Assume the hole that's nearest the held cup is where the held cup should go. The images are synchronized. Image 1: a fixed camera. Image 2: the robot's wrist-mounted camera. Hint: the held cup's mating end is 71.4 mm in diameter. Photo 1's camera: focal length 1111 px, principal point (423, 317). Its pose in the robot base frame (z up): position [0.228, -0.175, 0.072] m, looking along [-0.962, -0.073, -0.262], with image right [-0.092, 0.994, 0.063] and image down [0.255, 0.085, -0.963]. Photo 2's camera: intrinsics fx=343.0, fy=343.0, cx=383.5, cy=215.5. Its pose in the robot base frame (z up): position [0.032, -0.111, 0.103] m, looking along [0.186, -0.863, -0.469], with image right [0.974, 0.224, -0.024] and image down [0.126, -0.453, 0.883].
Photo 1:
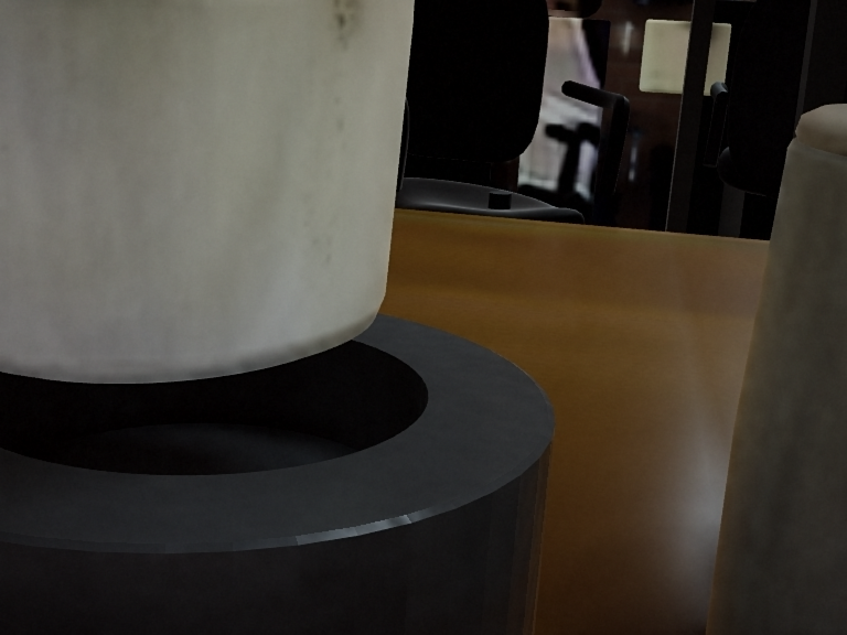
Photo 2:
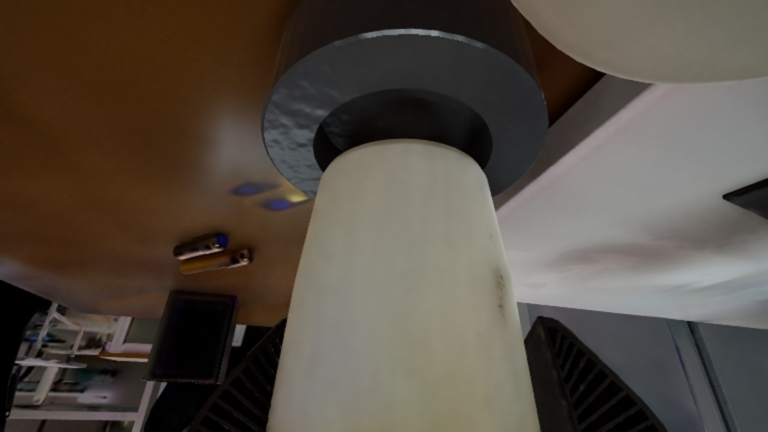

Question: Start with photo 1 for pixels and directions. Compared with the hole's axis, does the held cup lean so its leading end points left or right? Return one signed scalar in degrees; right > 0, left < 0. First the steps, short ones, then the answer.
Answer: Leading end at (168, 323)
30 mm back along its center line: (155, 129)
If it were straight, that would be at (168, 130)
The difference has a component of 13.1 px left
At about 6.9 px/mm, that's 13.1 / 6.9 = 1.9 mm
Its back end leans asin(1.9 / 30) = 4° that way, so its leading end points right
=> 4
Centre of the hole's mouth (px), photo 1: (197, 382)
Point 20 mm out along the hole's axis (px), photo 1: (198, 259)
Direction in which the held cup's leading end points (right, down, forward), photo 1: [0.00, 0.96, 0.27]
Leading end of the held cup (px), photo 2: (402, 183)
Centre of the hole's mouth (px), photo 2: (401, 158)
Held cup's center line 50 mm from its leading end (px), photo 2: (401, 304)
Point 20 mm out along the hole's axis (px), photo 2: (401, 198)
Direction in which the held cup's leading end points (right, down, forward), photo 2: [0.03, -0.91, 0.41]
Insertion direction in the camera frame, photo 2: [0.02, -0.88, 0.47]
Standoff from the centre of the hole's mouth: 9.8 mm
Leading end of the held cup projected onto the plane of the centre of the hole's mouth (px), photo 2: (402, 164)
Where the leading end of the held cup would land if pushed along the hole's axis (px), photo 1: (168, 383)
